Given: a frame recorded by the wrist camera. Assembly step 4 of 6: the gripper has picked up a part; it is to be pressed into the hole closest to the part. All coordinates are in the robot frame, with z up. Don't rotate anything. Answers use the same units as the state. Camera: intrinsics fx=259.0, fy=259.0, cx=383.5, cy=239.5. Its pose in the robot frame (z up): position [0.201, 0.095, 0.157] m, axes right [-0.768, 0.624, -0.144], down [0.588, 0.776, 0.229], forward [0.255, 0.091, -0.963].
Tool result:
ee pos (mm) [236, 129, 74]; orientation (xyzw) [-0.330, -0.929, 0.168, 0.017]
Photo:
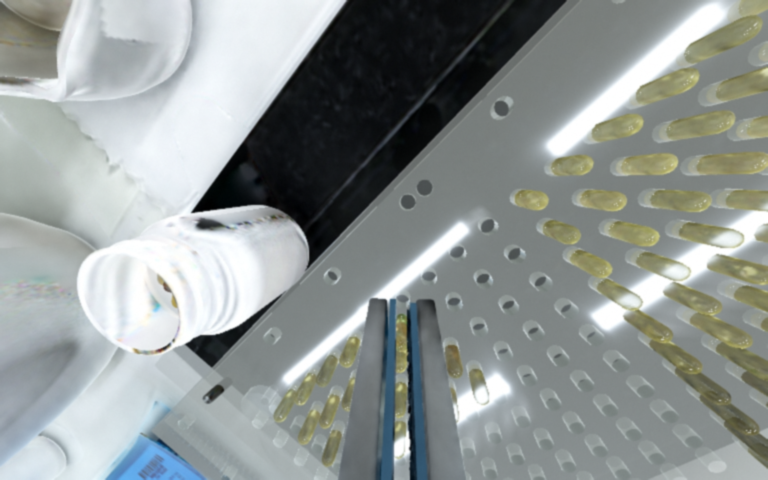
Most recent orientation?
[-0.330, -0.929, 0.168, 0.017]
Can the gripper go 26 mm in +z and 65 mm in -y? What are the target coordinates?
[236, 64, 100]
